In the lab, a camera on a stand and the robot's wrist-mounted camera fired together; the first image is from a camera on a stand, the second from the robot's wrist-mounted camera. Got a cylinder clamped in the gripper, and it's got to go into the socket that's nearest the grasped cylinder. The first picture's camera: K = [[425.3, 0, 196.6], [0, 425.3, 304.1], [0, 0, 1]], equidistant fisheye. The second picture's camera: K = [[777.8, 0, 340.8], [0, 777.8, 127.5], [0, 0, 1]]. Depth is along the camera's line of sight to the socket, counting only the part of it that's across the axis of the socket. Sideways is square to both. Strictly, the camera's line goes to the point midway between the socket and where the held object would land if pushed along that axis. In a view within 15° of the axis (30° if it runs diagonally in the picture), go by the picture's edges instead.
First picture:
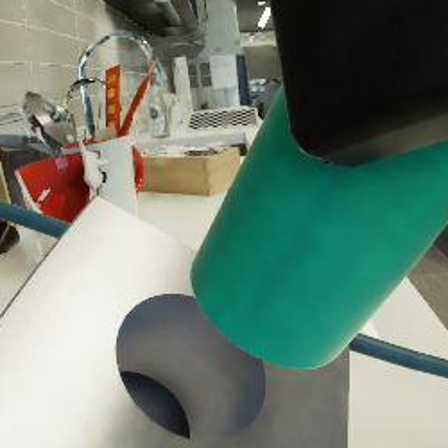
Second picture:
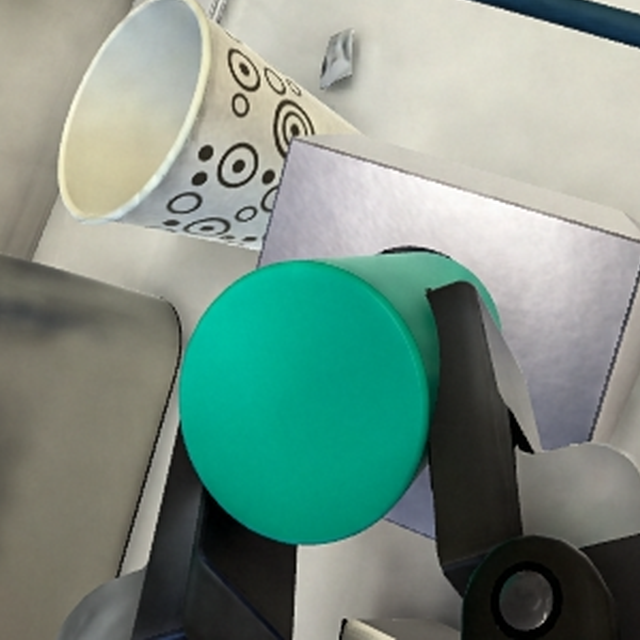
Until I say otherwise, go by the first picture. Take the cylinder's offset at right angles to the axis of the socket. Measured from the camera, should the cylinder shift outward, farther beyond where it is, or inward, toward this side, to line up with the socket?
Inward
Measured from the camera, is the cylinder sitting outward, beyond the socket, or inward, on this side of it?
Outward
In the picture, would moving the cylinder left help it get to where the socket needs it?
Yes
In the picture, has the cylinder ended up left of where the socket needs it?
No
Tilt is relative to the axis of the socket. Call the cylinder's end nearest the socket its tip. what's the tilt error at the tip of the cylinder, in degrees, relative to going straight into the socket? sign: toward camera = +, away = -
+3.5°
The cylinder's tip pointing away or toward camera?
toward
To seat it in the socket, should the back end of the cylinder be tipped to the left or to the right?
right
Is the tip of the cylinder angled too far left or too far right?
Too far right
